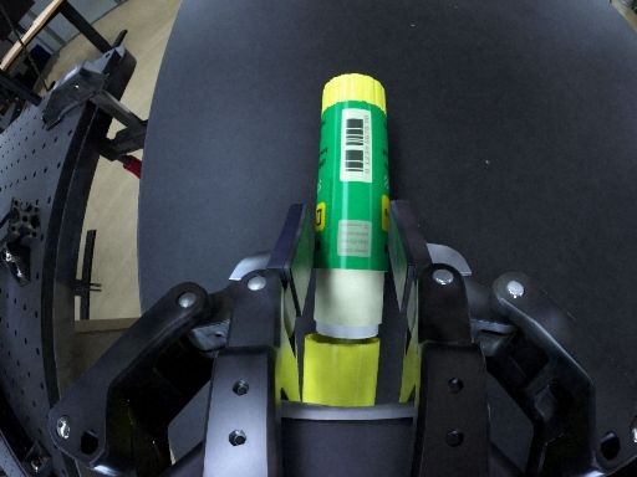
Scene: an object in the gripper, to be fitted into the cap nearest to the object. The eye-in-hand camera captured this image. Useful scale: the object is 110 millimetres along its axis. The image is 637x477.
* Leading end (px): (346, 332)
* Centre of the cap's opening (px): (342, 338)
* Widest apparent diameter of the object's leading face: 62 px
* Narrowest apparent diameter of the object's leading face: 12 px
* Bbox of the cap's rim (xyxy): [308, 332, 375, 344]
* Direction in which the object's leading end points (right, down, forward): [-0.05, 0.99, -0.14]
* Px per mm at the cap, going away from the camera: 0.4
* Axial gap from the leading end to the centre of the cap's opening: 2.8 mm
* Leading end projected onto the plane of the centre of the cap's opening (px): (346, 339)
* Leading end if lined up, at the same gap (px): (342, 331)
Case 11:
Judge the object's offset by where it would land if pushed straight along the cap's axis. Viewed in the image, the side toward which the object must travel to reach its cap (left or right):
Left
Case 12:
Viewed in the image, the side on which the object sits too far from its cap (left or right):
Right
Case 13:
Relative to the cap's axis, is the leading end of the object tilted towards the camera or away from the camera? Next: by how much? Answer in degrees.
Away, 3 deg
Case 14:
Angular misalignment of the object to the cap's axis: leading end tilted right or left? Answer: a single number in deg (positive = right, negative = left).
-1
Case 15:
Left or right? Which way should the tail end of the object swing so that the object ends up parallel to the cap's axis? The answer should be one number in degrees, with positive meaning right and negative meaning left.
-1
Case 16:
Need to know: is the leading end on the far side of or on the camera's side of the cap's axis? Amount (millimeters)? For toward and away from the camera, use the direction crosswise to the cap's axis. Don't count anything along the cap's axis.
Unclear from this view: somewhere between 12.0 mm to the camera's side and 1.0 mm to the far side. A closer look or another angle would help.
